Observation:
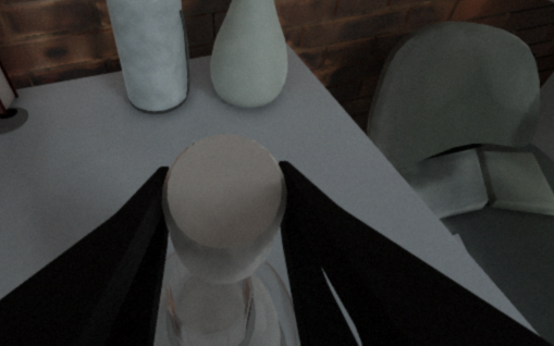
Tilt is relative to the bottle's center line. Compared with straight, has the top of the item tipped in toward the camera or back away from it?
It has tipped 10 degrees in toward the camera.
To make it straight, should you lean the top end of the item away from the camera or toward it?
away
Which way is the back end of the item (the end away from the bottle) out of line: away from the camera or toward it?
Toward it
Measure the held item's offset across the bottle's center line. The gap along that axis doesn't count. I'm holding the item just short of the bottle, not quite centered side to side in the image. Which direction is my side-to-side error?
Rightward.
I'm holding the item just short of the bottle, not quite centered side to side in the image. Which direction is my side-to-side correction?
Leftward.
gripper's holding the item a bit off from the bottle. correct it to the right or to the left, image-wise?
to the left
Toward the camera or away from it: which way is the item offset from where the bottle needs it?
Away
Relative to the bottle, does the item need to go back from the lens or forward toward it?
Forward toward the lens, 11.3 mm.
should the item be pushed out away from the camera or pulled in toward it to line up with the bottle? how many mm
pulled in toward the camera, 11.3 mm
